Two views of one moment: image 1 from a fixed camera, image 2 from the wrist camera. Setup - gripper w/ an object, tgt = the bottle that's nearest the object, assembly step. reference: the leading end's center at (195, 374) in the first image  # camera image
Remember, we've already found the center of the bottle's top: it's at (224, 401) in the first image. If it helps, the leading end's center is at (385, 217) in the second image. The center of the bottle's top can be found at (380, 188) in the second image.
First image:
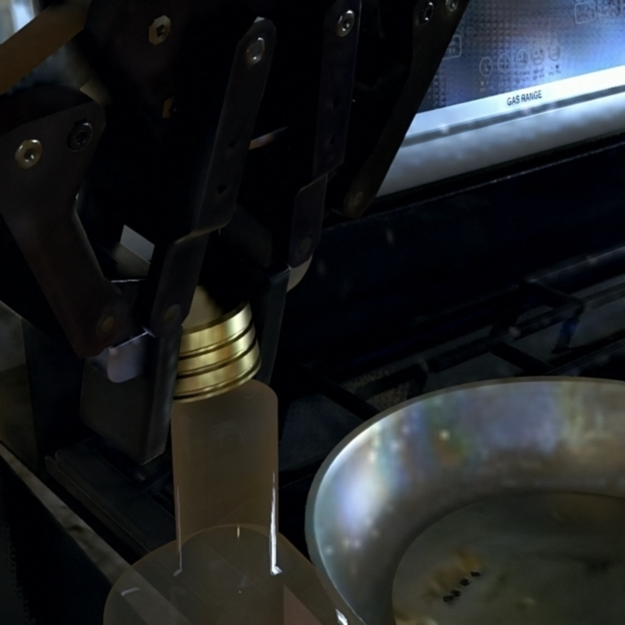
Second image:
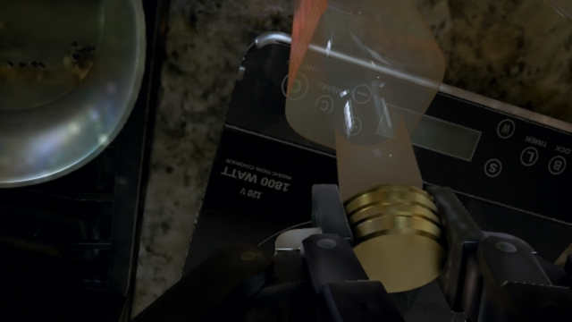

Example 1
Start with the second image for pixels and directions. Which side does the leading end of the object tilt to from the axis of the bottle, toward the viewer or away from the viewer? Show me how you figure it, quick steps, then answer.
Leading end at (385, 217)
10 mm back along its center line: (390, 245)
If it were straight, that would be at (389, 240)
The difference has a component of 5.4 px away from the viewer
At about 2.62 px/mm, that's 5.4 / 2.62 = 2.1 mm
Its back end leans asin(2.1 / 10) = 12° that way, so its leading end points toward the viewer
Answer: toward
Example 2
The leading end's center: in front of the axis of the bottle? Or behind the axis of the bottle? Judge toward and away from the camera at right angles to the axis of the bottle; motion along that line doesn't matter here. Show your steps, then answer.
The second image: leading end at (385, 217), bottle at (380, 188)
The first image: leading end at (195, 374), bottle at (224, 401)
Let g be the gap along the axis, d the offset away from the second image's camera, and s the offset to the right in the second image
s ≈ 0.0 mm
In the second image it looks 9.0 mm out along the axis: 0.6 g + 0.8 d = 9.0
In the first image it looks 6.3 mm out along the axis: 0.87 g + 0.23 d - 0.44 s = 6.3
Solving: g = 5.3 mm, d = 7.3 mm
Answer: behind
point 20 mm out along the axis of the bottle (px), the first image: (221, 323)
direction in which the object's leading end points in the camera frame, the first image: [0.18, 0.92, 0.34]
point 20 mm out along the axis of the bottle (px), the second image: (388, 232)
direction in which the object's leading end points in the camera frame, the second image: [0.00, -0.71, 0.70]
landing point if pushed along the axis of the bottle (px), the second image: (383, 206)
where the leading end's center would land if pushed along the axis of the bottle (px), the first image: (196, 394)
